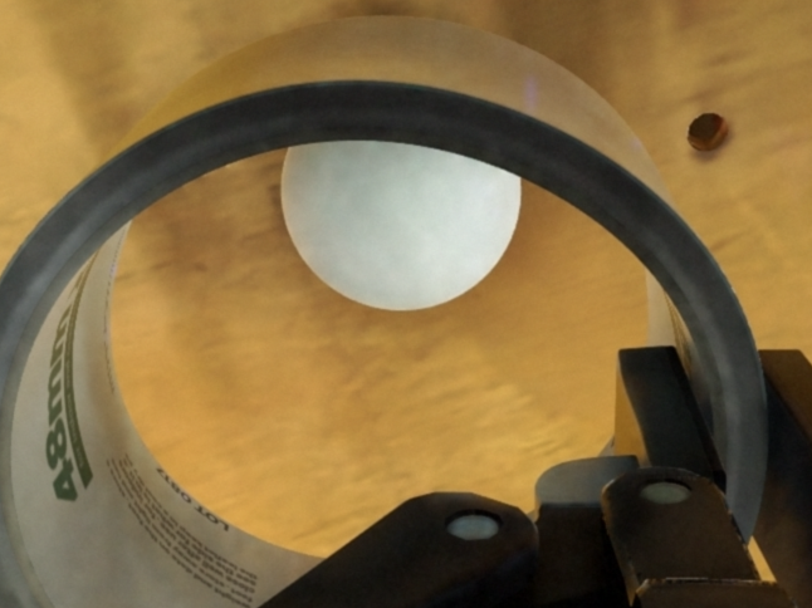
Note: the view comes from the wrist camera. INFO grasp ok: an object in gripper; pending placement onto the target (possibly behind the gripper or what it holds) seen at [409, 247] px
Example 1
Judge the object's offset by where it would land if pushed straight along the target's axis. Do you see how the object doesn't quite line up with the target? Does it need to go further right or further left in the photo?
It needs to go further right.
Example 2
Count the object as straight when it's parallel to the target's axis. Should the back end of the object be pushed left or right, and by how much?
Right, 4°
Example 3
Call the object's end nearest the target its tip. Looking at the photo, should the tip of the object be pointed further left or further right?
It should be pointed further left.
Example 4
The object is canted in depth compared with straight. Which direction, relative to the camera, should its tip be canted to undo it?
Toward the camera
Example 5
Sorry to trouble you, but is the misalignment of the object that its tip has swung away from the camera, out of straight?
Yes
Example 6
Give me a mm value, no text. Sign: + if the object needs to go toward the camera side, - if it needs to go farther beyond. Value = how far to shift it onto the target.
2.9
